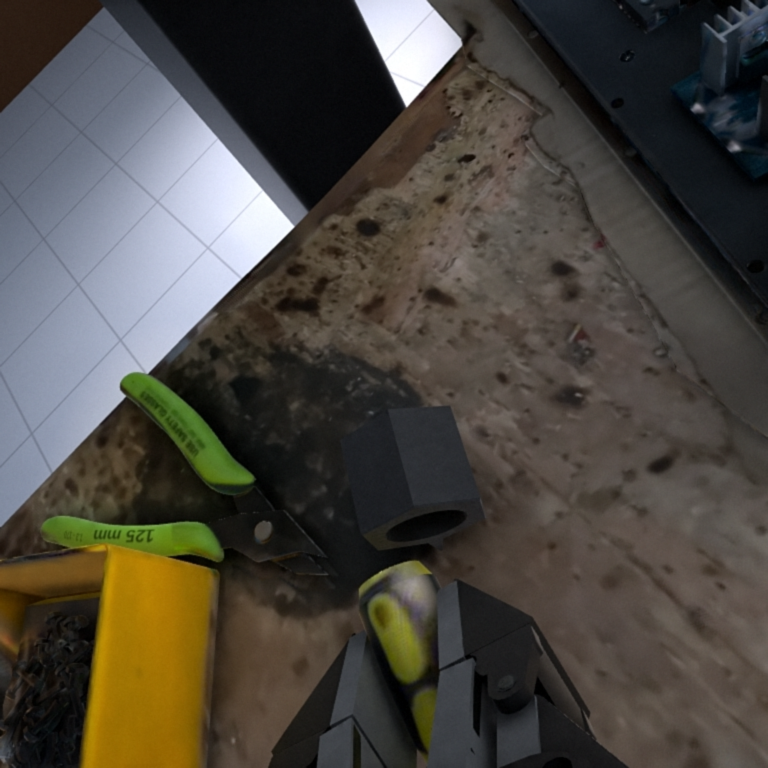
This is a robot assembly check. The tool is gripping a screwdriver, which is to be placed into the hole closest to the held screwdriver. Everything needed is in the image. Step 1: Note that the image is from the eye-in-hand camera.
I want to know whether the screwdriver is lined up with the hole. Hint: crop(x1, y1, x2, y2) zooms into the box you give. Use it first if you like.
crop(240, 420, 560, 740)
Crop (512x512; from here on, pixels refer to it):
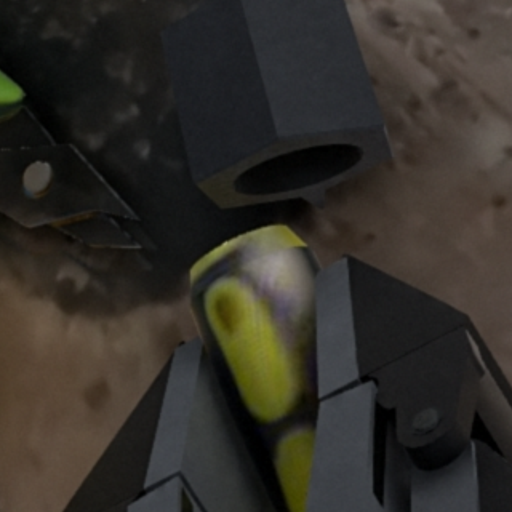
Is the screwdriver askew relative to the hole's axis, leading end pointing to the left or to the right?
left
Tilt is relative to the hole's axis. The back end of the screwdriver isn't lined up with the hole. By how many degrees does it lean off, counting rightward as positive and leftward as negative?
+10°
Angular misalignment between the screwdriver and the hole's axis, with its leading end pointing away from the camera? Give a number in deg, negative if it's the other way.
1
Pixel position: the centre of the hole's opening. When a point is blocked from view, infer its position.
(298, 170)
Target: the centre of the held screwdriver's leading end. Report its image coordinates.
(236, 243)
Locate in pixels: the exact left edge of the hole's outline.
(232, 187)
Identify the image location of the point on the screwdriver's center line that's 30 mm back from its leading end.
(309, 411)
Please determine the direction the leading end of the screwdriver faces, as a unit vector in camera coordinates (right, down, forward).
[-0.40, -0.78, 0.48]
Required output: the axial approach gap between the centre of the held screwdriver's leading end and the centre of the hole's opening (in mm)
9.8 mm
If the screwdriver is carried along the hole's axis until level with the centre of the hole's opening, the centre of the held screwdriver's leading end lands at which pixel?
(223, 190)
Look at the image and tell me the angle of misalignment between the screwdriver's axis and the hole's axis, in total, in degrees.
10 degrees
